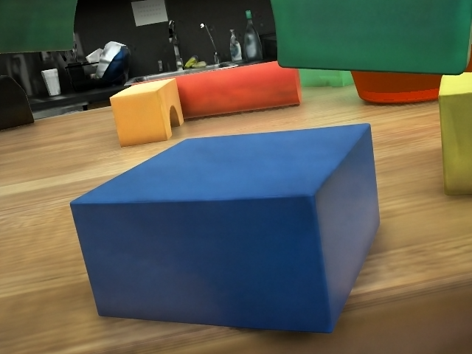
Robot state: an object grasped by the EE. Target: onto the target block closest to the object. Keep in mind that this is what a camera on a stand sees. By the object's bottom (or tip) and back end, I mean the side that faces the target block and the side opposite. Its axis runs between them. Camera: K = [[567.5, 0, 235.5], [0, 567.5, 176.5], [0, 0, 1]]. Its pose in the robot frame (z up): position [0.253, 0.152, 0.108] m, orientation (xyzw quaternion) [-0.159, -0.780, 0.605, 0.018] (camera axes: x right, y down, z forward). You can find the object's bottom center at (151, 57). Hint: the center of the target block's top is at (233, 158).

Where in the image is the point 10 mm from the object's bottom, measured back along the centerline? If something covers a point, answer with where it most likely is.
(151, 16)

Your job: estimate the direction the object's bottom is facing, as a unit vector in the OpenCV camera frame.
[-0.02, 0.97, 0.25]

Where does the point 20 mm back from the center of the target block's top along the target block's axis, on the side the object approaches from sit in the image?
(222, 97)

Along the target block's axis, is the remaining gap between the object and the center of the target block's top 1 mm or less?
no

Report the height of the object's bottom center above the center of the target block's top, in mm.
36.7 mm

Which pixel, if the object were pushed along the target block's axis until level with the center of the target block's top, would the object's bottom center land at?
(179, 192)

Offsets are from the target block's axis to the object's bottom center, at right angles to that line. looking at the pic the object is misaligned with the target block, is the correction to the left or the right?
to the right

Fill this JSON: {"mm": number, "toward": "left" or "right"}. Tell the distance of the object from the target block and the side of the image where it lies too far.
{"mm": 17.4, "toward": "left"}

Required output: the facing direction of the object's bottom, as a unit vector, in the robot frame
[0.18, -0.03, -0.98]

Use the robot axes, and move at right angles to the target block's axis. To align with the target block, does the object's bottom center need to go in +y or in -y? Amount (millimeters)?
-y, 22.7 mm

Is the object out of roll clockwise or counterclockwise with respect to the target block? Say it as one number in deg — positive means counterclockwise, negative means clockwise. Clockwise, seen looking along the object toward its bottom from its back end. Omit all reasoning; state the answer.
0

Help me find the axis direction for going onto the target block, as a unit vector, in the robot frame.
[0.00, 0.00, -1.00]

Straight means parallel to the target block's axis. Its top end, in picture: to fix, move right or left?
left

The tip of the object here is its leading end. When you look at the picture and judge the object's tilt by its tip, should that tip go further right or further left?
The tip should go further right.

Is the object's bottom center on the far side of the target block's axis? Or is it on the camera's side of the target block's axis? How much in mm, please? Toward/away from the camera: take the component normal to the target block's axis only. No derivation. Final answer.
camera's side, 26.3 mm

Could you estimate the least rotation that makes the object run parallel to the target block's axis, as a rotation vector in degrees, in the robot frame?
[2, 10, 0]

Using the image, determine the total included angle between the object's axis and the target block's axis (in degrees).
10°
